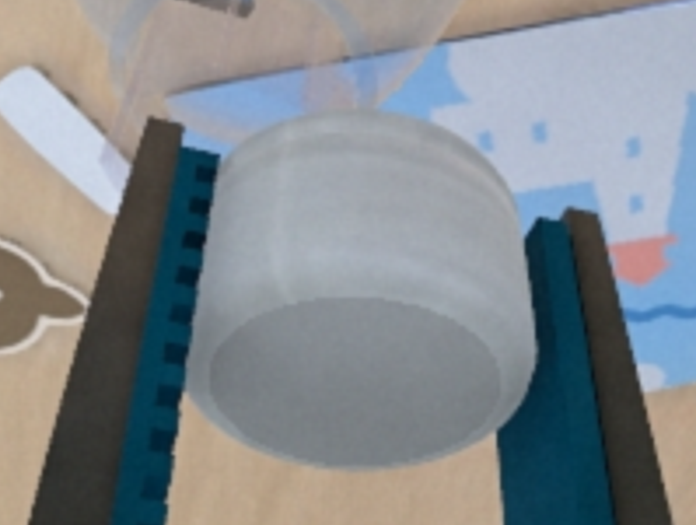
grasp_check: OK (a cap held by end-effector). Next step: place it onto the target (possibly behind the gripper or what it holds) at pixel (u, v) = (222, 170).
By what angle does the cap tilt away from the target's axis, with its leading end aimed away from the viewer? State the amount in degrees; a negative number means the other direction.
-3
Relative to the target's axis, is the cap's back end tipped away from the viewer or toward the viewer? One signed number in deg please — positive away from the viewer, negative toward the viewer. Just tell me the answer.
+3
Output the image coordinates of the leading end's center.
(357, 218)
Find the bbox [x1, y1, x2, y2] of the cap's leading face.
[204, 98, 511, 315]
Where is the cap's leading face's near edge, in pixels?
(379, 99)
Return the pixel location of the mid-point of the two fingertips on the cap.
(359, 232)
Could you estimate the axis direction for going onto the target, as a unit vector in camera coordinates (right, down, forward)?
[-0.04, -0.54, 0.84]
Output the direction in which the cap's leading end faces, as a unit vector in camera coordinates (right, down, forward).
[-0.04, -0.59, 0.81]
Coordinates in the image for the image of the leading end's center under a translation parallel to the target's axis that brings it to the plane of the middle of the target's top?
(359, 171)
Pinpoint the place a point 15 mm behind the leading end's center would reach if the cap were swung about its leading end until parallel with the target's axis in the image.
(354, 325)
